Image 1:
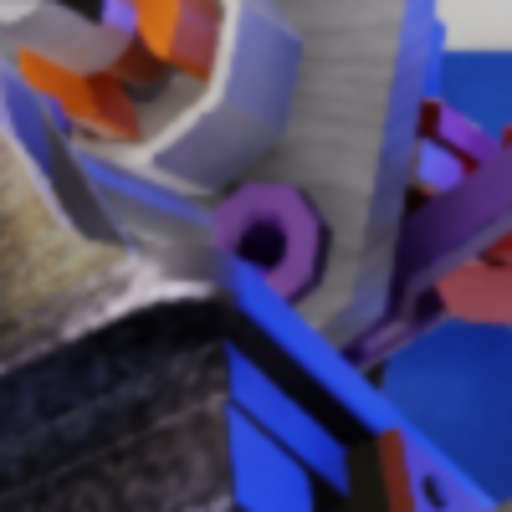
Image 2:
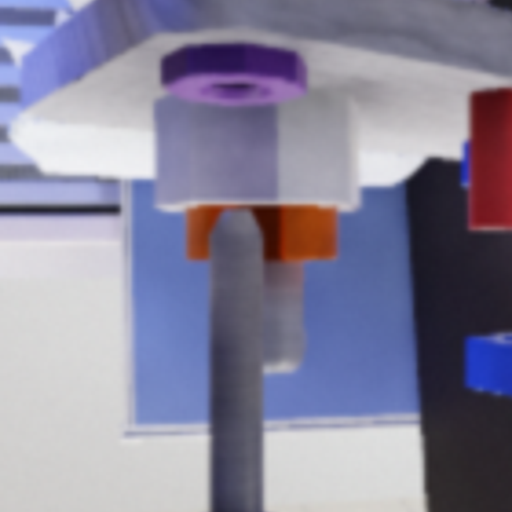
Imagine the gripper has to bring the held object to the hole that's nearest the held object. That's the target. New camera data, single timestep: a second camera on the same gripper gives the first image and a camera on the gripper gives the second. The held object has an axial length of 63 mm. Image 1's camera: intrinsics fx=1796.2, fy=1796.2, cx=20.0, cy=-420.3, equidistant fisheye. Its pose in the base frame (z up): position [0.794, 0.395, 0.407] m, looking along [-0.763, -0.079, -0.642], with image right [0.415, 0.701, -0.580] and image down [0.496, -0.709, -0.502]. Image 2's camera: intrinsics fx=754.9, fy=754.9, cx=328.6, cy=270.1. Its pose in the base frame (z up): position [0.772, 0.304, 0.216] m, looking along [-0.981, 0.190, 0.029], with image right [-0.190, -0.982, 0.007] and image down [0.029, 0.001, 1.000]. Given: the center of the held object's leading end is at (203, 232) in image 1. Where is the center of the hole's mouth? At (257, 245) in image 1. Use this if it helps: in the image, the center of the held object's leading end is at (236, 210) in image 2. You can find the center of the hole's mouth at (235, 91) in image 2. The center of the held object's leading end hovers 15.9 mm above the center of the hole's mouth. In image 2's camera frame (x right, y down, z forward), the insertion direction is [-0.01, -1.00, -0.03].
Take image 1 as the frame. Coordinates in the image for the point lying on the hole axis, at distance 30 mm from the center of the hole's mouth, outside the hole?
(141, 192)
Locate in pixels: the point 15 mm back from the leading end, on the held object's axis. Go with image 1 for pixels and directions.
(143, 207)
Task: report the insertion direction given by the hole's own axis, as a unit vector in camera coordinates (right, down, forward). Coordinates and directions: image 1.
[0.58, 0.50, 0.64]
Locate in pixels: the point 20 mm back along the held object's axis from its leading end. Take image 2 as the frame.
(236, 362)
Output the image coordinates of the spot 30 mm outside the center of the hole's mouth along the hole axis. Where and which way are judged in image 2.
(238, 316)
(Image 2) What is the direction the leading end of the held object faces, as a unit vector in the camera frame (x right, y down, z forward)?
[0.00, -1.00, 0.00]
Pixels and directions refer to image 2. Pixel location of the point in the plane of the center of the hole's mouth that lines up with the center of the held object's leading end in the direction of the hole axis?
(234, 88)
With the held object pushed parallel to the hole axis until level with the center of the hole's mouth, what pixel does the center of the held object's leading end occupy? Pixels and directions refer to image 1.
(262, 258)
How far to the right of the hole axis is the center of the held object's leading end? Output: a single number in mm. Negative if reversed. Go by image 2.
-0.1
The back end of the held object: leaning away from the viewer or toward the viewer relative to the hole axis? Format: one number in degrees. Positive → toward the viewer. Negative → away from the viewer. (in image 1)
1.5
